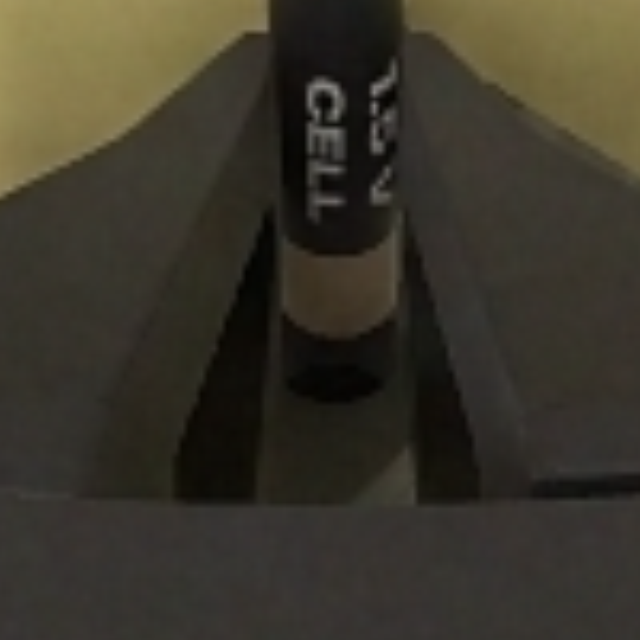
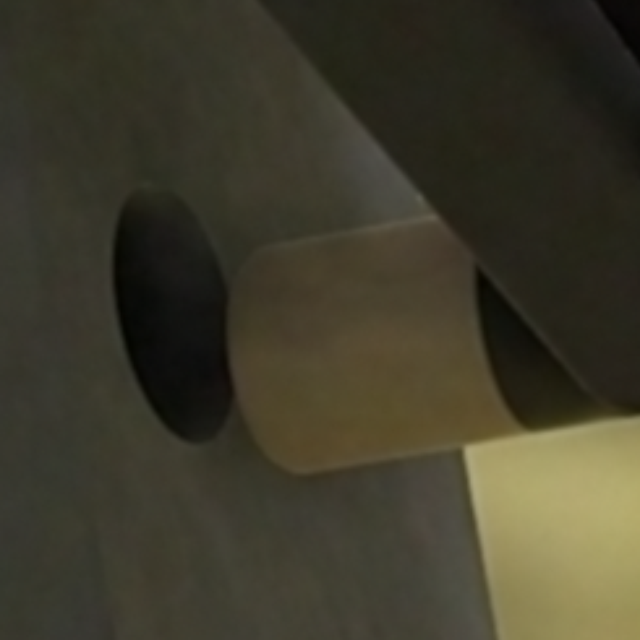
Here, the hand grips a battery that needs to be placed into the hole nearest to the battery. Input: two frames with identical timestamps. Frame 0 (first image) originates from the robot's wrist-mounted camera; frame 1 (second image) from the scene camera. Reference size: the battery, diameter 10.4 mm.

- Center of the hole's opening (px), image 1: (334, 346)
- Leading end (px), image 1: (337, 293)
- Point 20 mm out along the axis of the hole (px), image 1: (334, 217)
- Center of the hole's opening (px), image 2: (175, 313)
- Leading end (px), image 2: (270, 362)
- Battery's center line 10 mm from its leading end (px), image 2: (475, 326)
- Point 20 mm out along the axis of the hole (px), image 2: (577, 224)
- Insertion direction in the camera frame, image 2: [-0.91, 0.23, 0.36]
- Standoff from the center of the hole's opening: 3.2 mm
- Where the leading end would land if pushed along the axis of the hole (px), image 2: (207, 375)
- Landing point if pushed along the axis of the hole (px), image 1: (337, 313)
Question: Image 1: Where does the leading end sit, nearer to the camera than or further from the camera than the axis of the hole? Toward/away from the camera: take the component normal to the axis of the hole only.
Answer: Further
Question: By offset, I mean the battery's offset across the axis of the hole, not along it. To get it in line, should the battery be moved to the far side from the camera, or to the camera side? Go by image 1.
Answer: To the camera side, 3.6 mm.
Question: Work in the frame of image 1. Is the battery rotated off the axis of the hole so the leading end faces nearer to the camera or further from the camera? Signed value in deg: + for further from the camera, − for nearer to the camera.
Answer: -3
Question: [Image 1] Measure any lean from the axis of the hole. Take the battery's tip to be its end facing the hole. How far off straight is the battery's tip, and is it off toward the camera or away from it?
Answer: 3°, toward the camera
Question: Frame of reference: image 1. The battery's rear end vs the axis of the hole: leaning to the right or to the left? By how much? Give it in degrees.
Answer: 0°
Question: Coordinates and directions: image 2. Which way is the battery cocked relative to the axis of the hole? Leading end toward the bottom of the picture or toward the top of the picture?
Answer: Up
